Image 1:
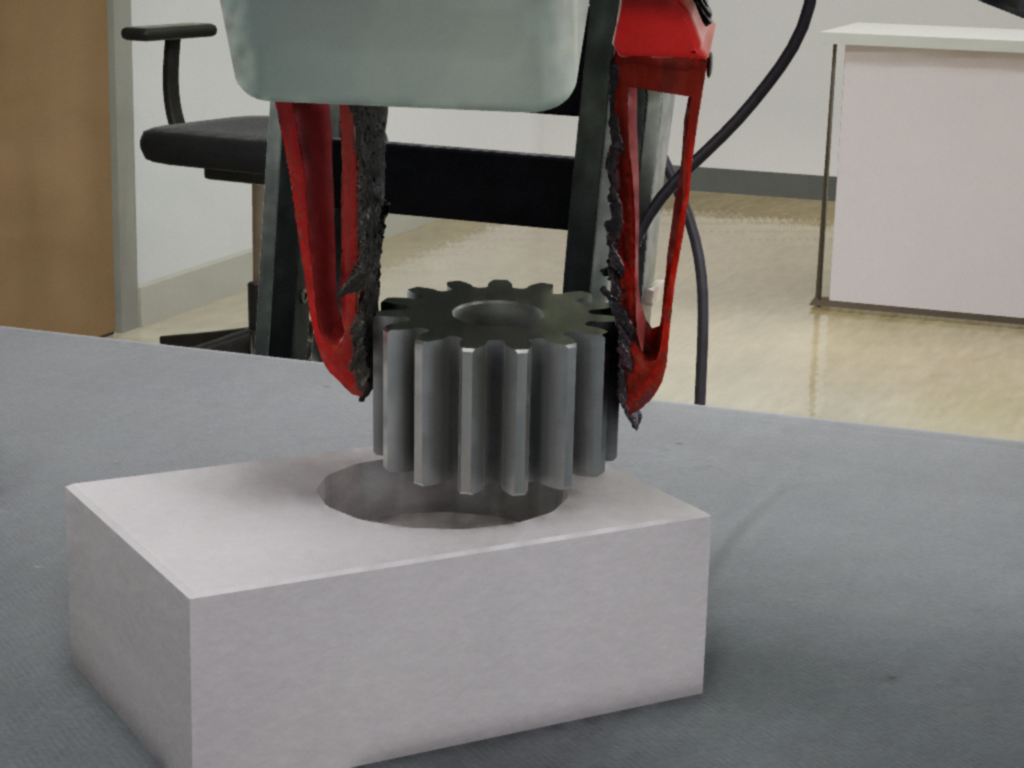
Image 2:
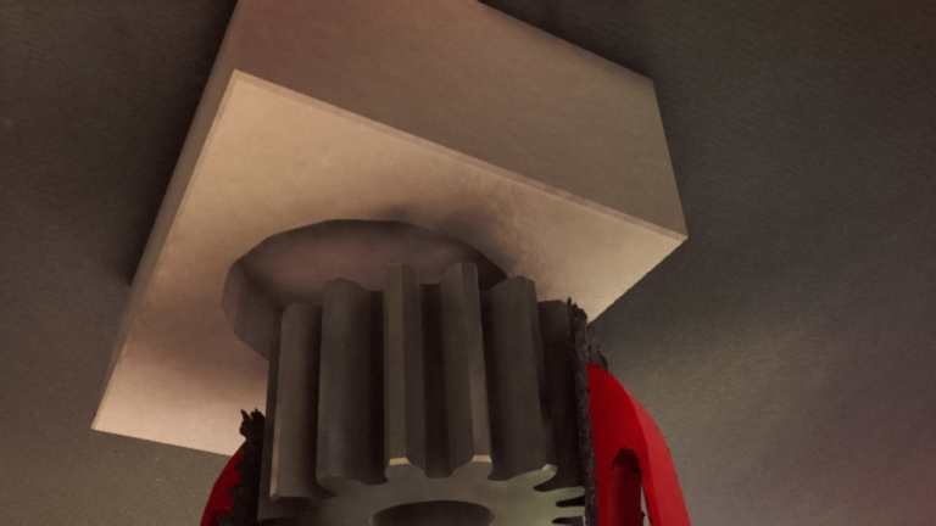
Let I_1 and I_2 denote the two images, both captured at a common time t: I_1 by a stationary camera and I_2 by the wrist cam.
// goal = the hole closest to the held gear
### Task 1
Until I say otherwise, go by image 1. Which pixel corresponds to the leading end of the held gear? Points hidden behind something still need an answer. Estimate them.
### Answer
[495, 451]
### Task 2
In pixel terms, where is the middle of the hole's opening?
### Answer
[442, 489]
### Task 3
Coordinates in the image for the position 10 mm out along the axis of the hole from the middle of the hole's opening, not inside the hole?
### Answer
[443, 435]
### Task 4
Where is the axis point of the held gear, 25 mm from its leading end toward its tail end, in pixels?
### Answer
[497, 313]
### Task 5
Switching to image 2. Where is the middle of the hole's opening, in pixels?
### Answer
[371, 314]
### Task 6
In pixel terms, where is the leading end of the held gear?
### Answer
[425, 343]
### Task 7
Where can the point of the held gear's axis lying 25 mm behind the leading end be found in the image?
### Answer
[432, 519]
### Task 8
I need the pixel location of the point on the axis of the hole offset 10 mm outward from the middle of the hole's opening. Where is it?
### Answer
[367, 372]
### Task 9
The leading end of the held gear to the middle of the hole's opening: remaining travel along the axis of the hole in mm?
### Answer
7.7 mm
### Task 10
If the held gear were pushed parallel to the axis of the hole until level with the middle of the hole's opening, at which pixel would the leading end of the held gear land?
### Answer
[426, 298]
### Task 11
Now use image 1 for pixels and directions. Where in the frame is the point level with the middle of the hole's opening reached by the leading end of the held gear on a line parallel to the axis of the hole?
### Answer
[494, 493]
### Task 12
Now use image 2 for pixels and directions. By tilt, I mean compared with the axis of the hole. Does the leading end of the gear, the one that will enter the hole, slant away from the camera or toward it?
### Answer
toward
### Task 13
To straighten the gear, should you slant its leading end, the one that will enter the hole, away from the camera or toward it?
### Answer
away
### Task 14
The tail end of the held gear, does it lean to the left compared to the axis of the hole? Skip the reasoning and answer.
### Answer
no
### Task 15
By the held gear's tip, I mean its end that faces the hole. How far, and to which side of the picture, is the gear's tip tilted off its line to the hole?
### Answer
3° to the left
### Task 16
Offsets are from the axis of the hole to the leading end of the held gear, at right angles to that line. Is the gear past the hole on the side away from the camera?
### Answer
No
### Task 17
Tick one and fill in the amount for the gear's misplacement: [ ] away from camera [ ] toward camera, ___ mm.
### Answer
Toward camera, 4.6 mm
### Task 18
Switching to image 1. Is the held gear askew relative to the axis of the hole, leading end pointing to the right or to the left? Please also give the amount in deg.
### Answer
0°
